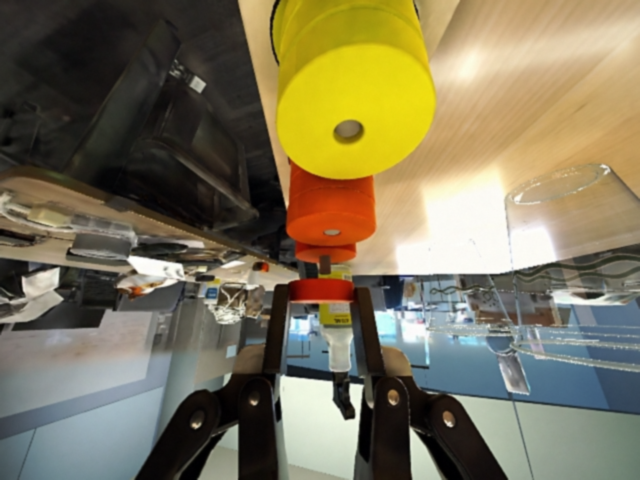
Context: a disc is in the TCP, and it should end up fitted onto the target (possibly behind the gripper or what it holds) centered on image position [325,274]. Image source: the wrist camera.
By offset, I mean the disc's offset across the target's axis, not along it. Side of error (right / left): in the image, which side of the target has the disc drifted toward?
Left

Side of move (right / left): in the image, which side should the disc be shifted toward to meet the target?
Right

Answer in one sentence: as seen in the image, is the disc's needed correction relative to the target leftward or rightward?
Its needed correction is rightward.
